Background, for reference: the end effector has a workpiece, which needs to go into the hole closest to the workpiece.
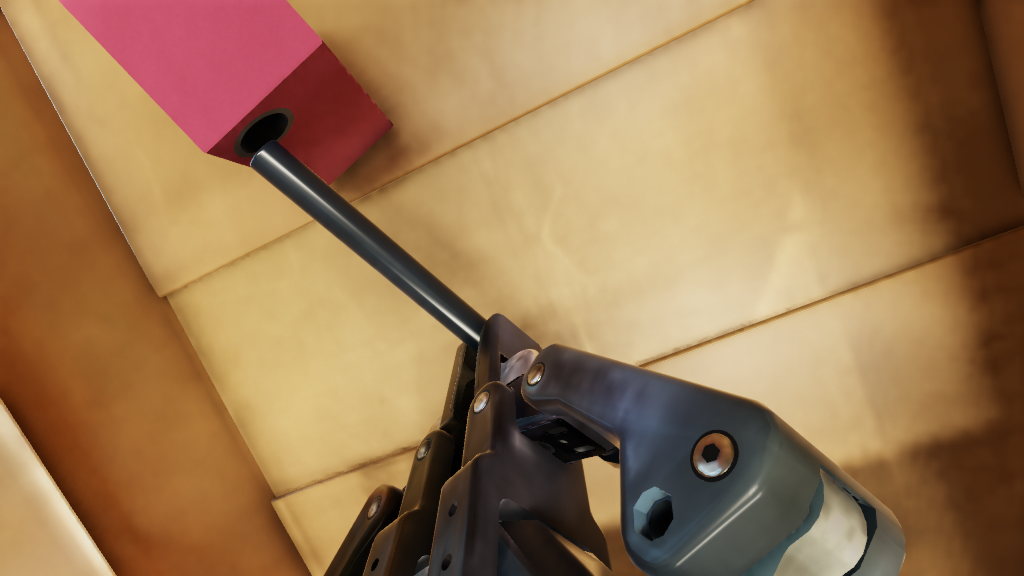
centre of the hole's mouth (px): (265, 133)
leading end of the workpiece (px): (262, 153)
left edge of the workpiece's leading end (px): (249, 166)
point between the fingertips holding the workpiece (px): (500, 346)
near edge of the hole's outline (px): (255, 122)
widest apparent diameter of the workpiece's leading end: 37 px
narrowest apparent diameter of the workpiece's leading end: 11 px
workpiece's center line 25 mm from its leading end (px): (338, 216)
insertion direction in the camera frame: [-0.67, -0.74, -0.09]
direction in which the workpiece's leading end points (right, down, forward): [-0.72, -0.64, -0.25]
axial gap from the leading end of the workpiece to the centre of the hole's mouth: 3 mm
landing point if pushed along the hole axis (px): (255, 145)
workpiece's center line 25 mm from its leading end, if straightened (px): (328, 222)
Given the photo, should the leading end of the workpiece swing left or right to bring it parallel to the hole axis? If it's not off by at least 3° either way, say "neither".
right
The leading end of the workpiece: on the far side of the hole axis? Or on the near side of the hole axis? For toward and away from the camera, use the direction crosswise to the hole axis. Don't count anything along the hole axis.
far side
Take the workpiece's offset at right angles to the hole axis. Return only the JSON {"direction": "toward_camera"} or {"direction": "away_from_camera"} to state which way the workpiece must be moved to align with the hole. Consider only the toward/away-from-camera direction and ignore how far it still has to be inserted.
{"direction": "toward_camera"}
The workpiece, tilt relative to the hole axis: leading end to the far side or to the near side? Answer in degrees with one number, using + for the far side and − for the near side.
-9
